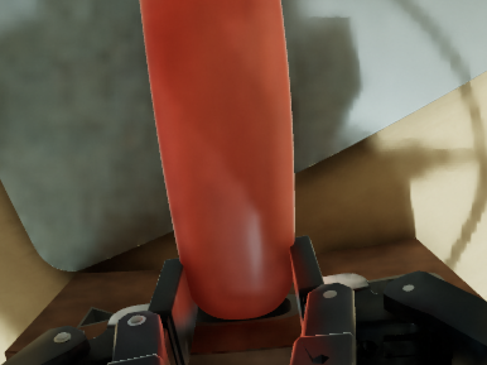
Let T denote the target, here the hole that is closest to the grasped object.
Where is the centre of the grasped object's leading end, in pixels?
(242, 314)

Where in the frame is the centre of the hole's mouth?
(241, 309)

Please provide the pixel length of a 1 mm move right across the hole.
2.8

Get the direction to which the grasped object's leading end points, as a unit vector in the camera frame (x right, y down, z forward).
[0.12, 0.99, 0.09]

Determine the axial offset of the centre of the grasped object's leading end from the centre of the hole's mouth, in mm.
2.3 mm

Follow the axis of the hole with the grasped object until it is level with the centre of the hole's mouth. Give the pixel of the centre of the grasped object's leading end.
(243, 320)

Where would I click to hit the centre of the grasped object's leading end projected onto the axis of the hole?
(241, 304)

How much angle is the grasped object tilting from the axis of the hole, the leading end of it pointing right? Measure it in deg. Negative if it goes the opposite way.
-1

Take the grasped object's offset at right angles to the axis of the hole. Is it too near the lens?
Yes

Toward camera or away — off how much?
8.5 mm toward the camera.

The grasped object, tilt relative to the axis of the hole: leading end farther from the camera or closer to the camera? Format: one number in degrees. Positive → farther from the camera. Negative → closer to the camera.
+3

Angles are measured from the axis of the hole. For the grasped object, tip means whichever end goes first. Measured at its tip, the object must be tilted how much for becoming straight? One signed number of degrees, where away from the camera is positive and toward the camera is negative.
-3°

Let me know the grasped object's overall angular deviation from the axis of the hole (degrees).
4°
